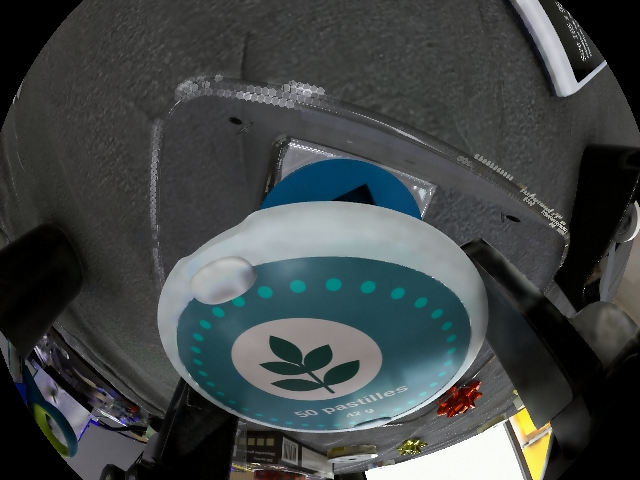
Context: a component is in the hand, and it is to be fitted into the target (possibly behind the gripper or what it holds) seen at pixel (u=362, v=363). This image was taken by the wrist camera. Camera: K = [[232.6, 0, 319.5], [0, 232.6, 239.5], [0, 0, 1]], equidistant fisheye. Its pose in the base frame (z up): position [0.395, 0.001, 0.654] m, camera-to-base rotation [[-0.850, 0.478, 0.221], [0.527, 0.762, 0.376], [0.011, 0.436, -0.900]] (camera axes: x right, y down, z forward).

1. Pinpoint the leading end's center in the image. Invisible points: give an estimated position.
(324, 367)
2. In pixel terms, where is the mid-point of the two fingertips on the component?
(323, 319)
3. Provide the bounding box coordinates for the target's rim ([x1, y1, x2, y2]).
[170, 90, 571, 421]
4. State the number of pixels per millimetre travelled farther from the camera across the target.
2.1
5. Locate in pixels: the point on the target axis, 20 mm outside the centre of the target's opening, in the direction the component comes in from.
(374, 438)
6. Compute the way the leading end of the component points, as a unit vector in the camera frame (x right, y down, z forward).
[-0.01, -0.43, 0.90]
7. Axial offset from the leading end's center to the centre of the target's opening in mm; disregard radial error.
2 mm
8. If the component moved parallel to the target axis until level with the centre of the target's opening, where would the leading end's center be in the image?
(324, 361)
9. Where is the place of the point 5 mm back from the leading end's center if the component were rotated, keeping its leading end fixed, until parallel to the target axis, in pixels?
(325, 385)
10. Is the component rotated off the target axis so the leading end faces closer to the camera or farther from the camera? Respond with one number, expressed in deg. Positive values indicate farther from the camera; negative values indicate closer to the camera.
0.4
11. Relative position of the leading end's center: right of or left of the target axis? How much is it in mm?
left, 9 mm
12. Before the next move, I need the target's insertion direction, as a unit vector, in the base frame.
[0.00, 0.00, -1.00]
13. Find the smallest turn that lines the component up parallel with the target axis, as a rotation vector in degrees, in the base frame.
[0, 0, 0]
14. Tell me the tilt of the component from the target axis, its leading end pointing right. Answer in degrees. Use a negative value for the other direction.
0.2
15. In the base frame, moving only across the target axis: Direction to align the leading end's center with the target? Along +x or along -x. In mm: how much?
-x, 7 mm
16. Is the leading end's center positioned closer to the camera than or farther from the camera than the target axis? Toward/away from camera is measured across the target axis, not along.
closer
